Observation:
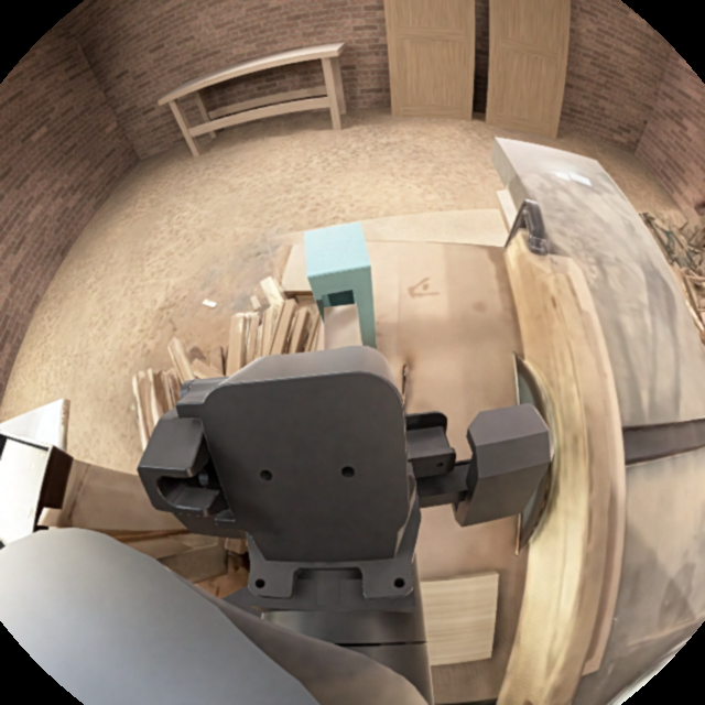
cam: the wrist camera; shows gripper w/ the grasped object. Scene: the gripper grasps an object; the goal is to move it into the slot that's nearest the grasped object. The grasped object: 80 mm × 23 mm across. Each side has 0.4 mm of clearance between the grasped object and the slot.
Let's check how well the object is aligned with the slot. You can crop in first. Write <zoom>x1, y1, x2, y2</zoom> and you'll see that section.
<zoom>260, 270, 420, 430</zoom>
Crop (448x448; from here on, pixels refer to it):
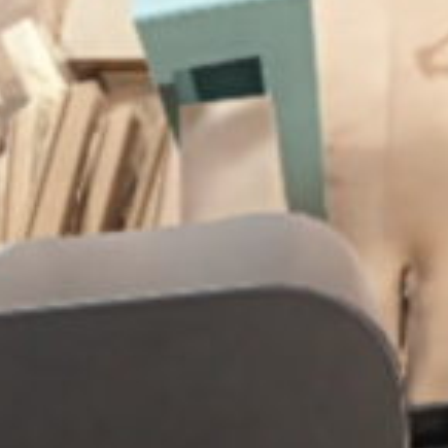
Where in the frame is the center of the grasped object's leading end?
(244, 197)
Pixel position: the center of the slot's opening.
(234, 143)
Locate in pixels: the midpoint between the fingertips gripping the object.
(238, 319)
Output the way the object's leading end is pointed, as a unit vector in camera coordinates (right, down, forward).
[-0.06, -0.81, 0.58]
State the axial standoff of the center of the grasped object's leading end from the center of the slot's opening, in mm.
22 mm
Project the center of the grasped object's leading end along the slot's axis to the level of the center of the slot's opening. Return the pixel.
(235, 134)
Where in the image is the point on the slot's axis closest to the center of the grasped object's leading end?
(244, 205)
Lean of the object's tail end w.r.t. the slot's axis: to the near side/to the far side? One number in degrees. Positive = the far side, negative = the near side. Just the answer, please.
-9
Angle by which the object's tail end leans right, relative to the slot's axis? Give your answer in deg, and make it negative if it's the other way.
-4
